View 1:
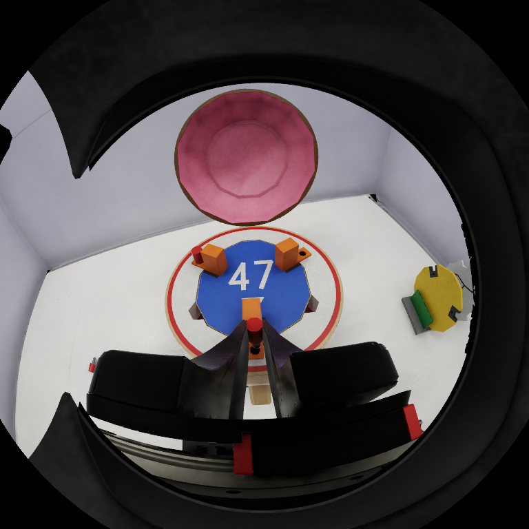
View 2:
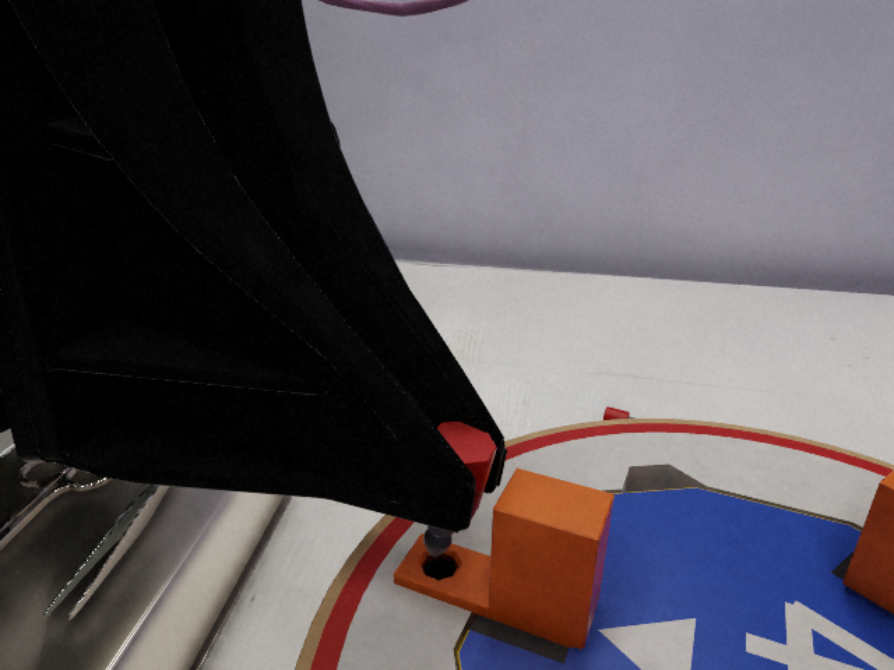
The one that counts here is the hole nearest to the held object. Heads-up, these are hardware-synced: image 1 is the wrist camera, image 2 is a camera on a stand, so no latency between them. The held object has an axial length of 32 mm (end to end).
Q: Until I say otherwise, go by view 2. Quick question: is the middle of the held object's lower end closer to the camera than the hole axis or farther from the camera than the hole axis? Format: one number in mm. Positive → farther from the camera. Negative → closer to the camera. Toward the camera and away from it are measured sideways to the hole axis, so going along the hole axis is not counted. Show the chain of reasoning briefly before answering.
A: View 2: lower end at (433, 552), hole at (439, 563)
View 1: lower end at (257, 347), hole at (254, 349)
Let g be the gap along the axis, d the offset away from view 2's camera, and s the offset to the right in view 2
s ≈ -1.3 mm
In view 2 it looks 2.1 mm out along the axis: 0.71 g + 0.71 d = 2.1
In view 1 it looks 2.1 mm across the axis (right is positive): -0.96 d - 0.28 s = 2.1
Solving: g = 4.8 mm, d = -1.8 mm
Final answer: -1.8
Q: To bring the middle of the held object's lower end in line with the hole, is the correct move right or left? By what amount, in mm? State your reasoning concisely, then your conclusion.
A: Lower end at (433, 552), hole at (439, 563)
Gap along the axis ≈ 4.8 mm
Pushed straight in, it lands at (434, 569)
Its miss has a component of 5.8 px left
Scale that way ≈ 4.56 px/mm
Offset = 5.8 / 4.56 = 1.3 mm
Final answer: 1.3 mm right
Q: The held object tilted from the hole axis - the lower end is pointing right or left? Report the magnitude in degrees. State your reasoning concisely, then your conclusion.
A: Lower end at (433, 552)
30 mm back along its center line: (462, 446)
If it were straight, that would be at (433, 436)
The difference has a component of 29.0 px right
At about 5.16 px/mm, that's 29.0 / 5.16 = 5.6 mm
Its top leans asin(5.6 / 30) = 11° that way, so its lower end points left
Final answer: 11° left
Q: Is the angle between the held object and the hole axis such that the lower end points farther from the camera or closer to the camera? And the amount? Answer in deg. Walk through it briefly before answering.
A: If it were straight, the held object would be seen about 46° from end-on
It's seen about 42° from end-on
Its top leans 46 - 42 = 4° closer to the camera, so its lower end points farther from the camera
Final answer: 4° farther
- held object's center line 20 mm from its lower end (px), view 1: (255, 333)
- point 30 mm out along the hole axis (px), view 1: (251, 335)
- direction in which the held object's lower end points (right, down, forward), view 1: [0.04, 0.81, 0.59]
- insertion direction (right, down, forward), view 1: [0.03, 0.67, 0.74]
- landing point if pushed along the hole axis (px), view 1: (257, 349)
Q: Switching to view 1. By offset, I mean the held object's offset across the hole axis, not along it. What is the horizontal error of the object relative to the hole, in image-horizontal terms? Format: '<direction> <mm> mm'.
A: right 2.1 mm
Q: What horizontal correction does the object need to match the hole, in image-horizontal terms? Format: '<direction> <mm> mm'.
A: left 2.1 mm
